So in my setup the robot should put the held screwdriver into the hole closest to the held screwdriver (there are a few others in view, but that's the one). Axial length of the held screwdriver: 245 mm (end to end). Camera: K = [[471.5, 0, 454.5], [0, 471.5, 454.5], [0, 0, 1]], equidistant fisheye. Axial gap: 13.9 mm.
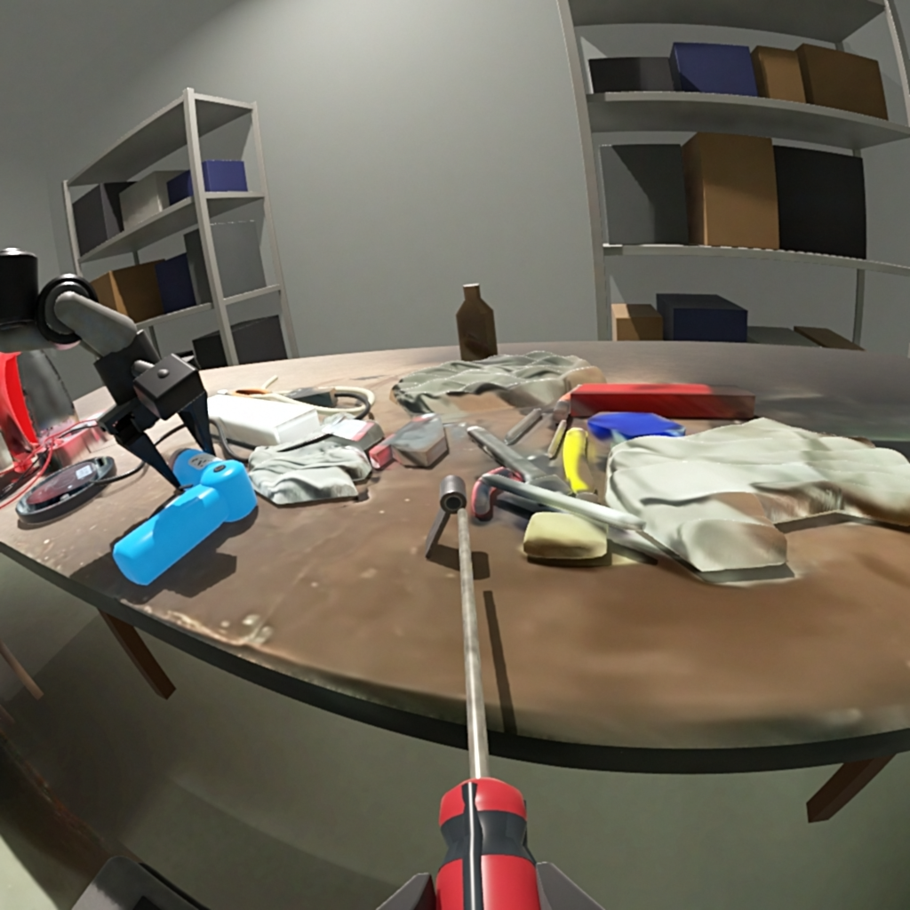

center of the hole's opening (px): (453,503)
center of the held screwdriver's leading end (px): (462,512)
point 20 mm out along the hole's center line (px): (454,522)
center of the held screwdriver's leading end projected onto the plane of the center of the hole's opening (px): (461,499)
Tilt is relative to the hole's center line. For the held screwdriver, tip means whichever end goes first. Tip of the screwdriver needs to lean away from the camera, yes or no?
No
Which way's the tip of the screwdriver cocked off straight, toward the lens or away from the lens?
Away
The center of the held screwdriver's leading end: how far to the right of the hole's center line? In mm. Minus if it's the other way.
4.7
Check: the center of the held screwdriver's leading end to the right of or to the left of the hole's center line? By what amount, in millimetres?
right, 4.7 mm
